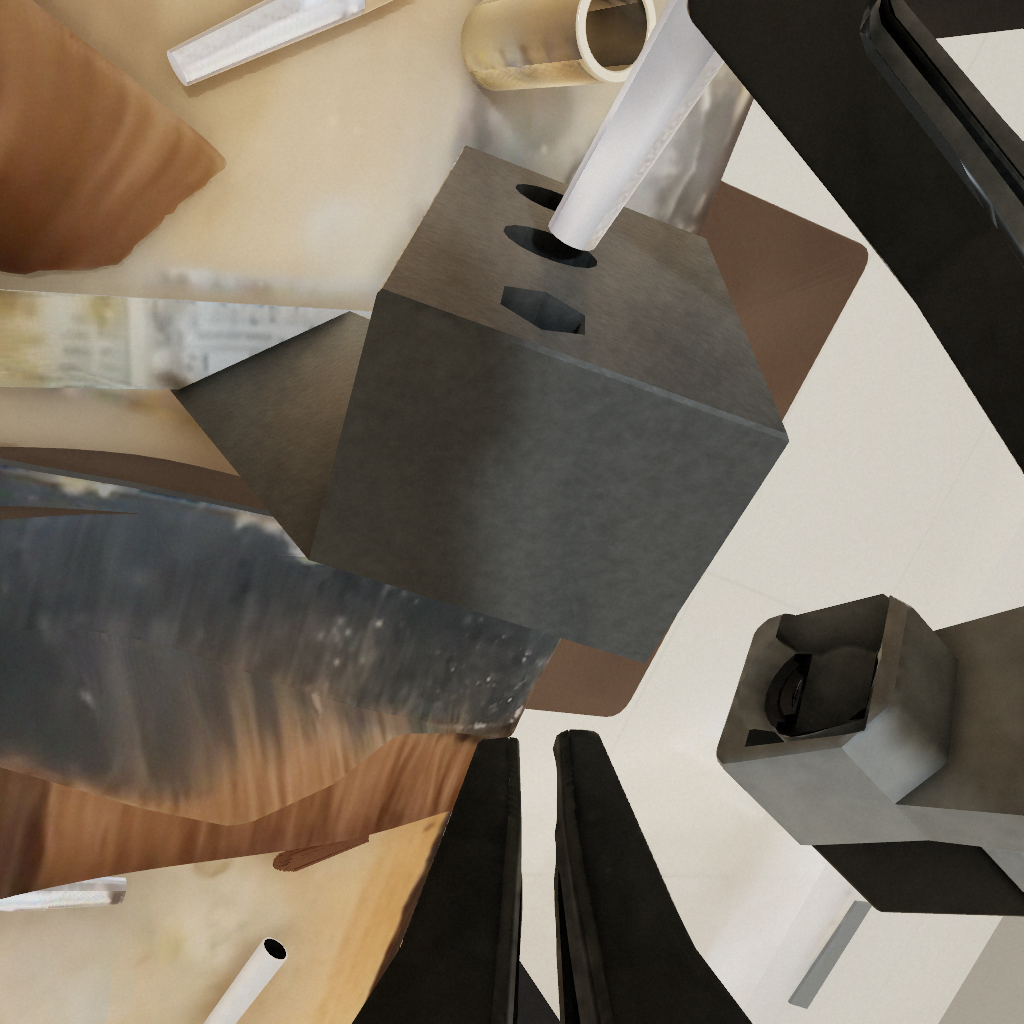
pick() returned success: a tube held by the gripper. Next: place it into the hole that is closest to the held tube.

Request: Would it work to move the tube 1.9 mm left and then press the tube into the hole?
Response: Not yet. Swing the tube's tail end 9° left and 17° to the far side, pivoting on its leading end. Then make that move, and guide it straight in.
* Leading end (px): (571, 236)
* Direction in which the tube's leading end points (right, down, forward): [-0.41, 0.50, 0.76]
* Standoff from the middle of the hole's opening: 2.3 mm
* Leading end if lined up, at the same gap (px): (557, 228)
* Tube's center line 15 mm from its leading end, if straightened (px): (621, 108)
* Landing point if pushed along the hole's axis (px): (564, 254)
